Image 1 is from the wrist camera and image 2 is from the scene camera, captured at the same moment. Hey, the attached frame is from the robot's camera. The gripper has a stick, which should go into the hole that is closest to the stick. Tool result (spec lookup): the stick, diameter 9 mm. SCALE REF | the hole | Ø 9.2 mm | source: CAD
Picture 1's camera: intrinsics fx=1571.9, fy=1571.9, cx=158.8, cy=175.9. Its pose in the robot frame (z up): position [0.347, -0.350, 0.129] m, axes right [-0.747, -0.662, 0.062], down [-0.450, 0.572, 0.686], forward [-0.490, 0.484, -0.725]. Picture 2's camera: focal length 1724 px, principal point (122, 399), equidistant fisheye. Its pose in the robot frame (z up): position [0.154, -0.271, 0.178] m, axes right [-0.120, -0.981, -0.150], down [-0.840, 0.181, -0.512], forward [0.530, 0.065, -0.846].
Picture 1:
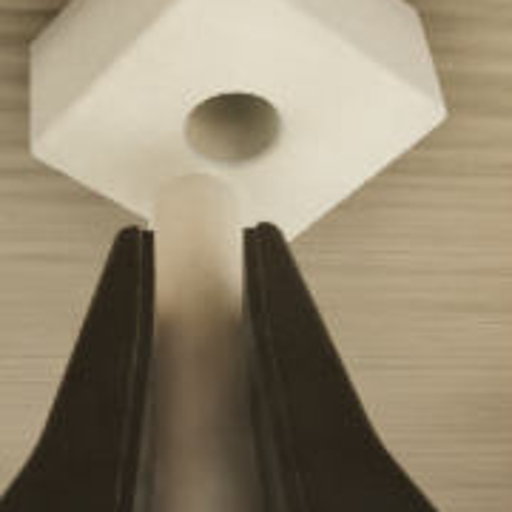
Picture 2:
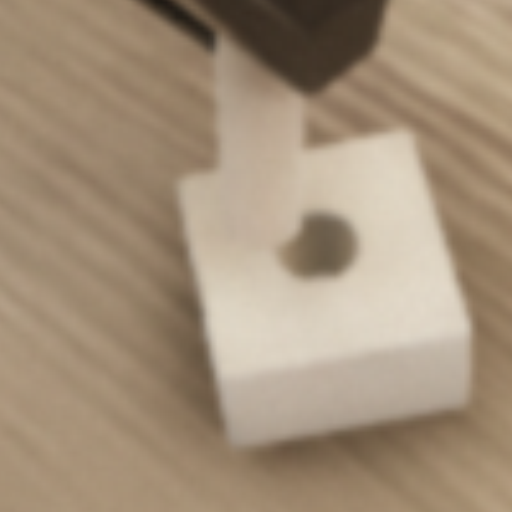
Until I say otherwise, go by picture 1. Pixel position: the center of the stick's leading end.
(195, 211)
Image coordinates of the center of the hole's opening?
(233, 133)
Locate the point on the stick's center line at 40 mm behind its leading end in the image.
(207, 505)
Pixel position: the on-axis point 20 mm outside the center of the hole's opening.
(255, 287)
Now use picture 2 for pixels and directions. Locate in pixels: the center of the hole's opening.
(316, 244)
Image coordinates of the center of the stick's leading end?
(260, 224)
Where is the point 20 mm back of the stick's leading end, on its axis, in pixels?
(260, 81)
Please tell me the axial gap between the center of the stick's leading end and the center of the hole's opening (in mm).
5.8 mm
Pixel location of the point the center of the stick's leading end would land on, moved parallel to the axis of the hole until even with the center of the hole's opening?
(264, 254)
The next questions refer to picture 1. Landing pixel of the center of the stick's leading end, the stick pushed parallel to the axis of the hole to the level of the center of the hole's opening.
(191, 170)
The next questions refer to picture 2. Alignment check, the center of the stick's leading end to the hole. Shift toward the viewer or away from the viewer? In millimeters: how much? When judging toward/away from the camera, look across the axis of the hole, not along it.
away, 0.6 mm
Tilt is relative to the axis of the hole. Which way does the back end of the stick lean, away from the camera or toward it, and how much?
Away from the camera, 11 degrees.
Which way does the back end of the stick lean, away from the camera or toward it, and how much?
Away from the camera, 11 degrees.
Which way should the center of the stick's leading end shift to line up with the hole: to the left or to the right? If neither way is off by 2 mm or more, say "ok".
right
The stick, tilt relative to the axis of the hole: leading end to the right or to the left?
left
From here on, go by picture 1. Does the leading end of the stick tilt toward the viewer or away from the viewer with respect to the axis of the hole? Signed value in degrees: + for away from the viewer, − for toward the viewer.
12
